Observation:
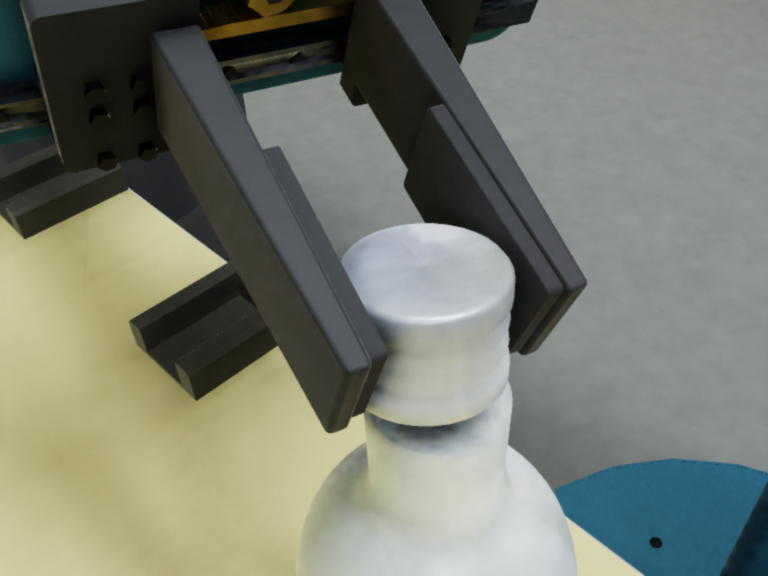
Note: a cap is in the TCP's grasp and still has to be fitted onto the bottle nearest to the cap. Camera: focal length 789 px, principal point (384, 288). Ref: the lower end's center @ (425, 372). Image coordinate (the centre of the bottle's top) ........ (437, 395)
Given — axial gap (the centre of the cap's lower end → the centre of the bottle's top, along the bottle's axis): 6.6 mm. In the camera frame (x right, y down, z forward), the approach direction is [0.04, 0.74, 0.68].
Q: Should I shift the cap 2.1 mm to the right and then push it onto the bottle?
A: Not yet. Swing the cap's tail end 8° nearer to the camera, pivoting on its lower end. Then make that move, and guide it straight on.
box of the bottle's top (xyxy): [362, 341, 512, 457]
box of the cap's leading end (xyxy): [343, 323, 508, 431]
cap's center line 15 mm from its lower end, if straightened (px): (424, 311)
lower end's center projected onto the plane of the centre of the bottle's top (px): (425, 396)
